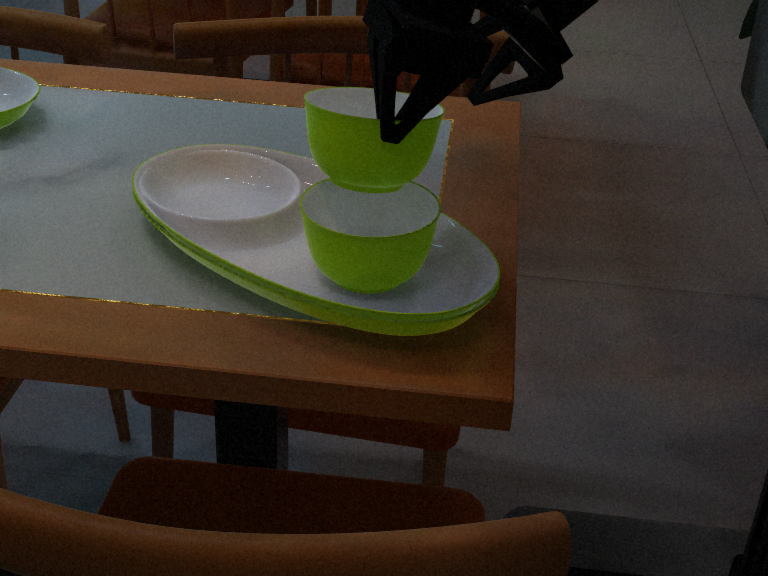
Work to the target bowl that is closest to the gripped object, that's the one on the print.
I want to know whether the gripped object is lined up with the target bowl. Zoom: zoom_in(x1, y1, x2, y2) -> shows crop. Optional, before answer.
zoom_in(260, 30, 550, 320)
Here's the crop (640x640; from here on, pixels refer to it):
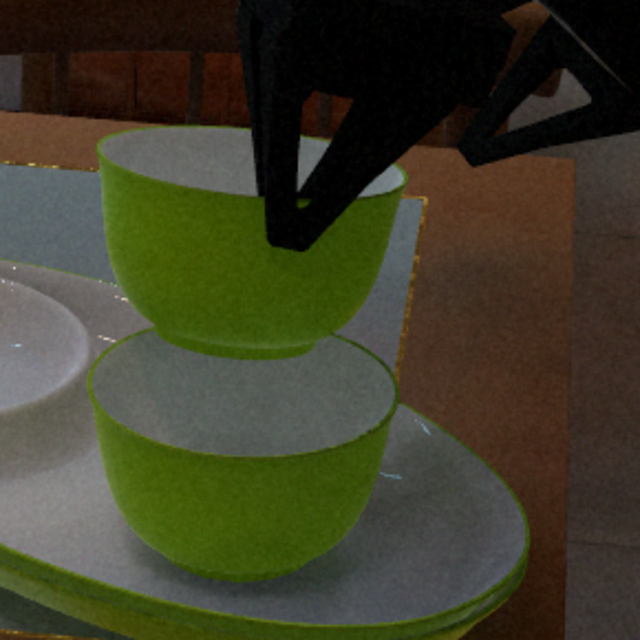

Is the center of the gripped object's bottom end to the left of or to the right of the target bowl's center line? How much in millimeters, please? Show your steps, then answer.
Bottom at (235, 335), target bowl at (243, 383)
Gap along the axis ≈ 5.3 mm
Pushed straight in, it lands at (234, 348)
Its miss has a component of 10.2 px to the left
Scale that way ≈ 2.72 px/mm
Offset = 10.2 / 2.72 = 3.7 mm
Final answer: Left, 3.7 mm

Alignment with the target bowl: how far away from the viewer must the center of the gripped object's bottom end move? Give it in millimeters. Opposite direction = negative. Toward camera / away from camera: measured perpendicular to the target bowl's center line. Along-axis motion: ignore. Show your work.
Bottom at (235, 335), target bowl at (243, 383)
Gap along the axis ≈ 5.3 mm
Pushed straight in, it lands at (234, 348)
Its miss has a component of 35.3 px away from the viewer
Scale that way ≈ 1.2 px/mm
Offset = 35.3 / 1.2 = 29.4 mm
Final answer: -29.4

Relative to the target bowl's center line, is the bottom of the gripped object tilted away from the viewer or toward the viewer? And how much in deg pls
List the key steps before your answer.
If it were straight, the gripped object would be seen about 65° from end-on
It's seen about 74° from end-on
Its top leans 74 - 65 = 9° away from the viewer, so its bottom points toward the viewer
Final answer: Toward, 9°

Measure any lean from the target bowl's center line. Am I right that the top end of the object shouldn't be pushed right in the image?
Yes

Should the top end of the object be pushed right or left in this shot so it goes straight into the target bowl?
Left.
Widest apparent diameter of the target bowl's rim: 302 px
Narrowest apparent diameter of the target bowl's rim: 135 px
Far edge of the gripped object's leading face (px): (235, 313)
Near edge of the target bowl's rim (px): (241, 455)
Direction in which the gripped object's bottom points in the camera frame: [-0.10, 0.92, 0.37]
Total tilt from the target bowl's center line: 10°
